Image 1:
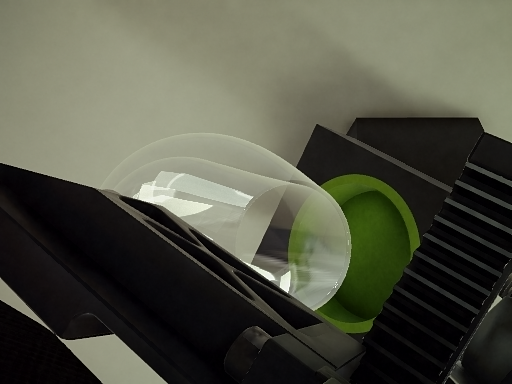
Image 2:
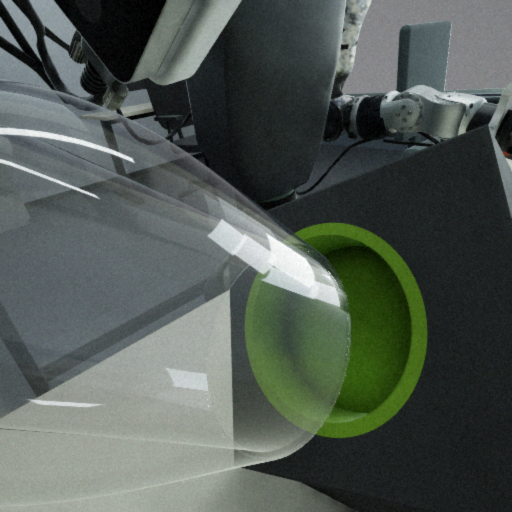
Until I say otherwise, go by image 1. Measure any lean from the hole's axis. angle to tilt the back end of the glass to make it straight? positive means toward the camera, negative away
-13°
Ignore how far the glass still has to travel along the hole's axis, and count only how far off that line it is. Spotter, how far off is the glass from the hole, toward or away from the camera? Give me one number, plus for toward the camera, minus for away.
-7.0 mm
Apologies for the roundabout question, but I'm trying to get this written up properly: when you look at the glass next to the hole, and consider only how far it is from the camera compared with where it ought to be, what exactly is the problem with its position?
It's too far from the camera
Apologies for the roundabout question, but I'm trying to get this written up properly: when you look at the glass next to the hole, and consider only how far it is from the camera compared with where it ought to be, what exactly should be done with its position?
Move it closer to the camera
